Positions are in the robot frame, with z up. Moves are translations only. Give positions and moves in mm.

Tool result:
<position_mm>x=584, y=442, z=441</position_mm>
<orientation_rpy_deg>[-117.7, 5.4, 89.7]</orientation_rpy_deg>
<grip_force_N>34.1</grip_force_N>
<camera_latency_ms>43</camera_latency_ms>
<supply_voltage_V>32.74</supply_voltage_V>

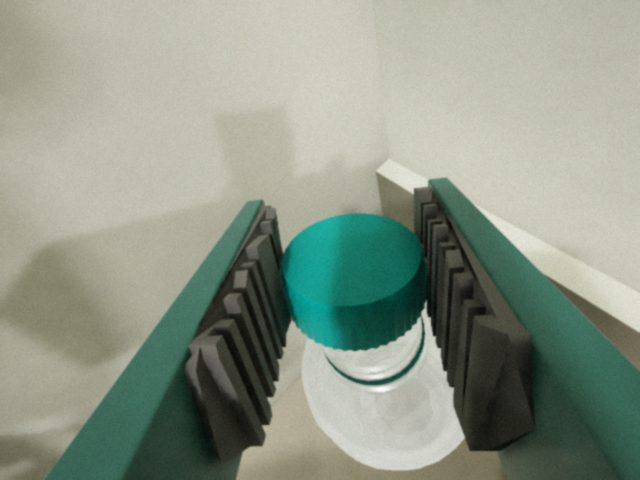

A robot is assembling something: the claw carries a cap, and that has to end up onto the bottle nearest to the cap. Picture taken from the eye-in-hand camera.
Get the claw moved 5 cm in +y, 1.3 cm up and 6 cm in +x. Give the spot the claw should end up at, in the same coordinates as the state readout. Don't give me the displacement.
x=644, y=492, z=454
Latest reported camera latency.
43 ms
